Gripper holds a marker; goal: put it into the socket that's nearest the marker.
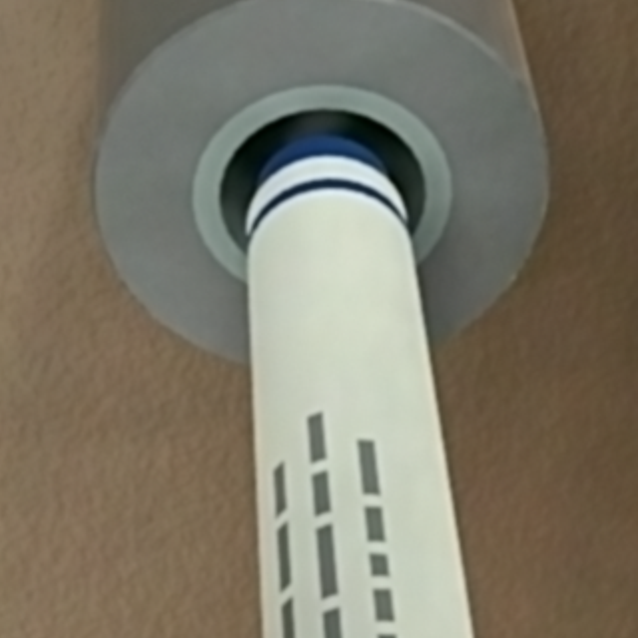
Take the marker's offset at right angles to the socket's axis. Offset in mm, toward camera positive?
2.5 mm
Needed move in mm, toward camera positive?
-2.5 mm
